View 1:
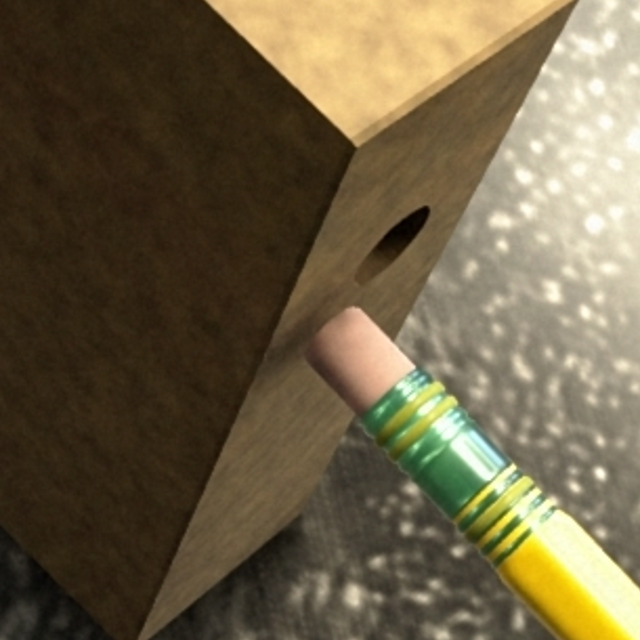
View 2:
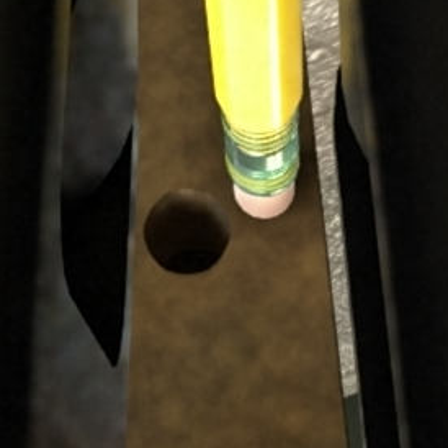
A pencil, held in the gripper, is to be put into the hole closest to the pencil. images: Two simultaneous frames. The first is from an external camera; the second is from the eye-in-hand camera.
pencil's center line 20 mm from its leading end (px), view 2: (260, 113)
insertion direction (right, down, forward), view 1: [-0.72, -0.69, 0.08]
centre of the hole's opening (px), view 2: (187, 231)
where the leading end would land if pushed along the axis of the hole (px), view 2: (264, 195)
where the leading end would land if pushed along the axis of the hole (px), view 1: (314, 316)

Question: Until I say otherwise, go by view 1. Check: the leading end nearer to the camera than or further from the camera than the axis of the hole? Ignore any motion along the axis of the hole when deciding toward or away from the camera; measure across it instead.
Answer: nearer

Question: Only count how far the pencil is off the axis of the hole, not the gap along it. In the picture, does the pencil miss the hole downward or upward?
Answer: It misses downward in the picture.

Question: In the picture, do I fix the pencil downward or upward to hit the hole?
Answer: Fix it upward in the picture.
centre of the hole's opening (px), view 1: (391, 246)
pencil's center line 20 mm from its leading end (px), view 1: (495, 505)

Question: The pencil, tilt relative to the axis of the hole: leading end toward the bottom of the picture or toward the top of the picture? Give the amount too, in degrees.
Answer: 2 degrees up

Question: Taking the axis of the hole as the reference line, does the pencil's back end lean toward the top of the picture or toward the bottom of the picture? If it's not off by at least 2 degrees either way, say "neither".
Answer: down
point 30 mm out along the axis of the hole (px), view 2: (171, 140)
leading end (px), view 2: (264, 191)

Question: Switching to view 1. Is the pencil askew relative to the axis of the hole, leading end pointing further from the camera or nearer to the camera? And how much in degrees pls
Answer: 4 degrees nearer

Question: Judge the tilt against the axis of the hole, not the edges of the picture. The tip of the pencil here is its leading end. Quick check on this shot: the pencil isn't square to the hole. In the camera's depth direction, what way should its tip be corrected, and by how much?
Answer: Away from the camera, 4°
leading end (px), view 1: (327, 328)
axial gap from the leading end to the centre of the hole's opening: 2 mm

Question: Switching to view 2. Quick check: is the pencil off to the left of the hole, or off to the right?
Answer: It's off to the right.

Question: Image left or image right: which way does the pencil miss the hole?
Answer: Image right
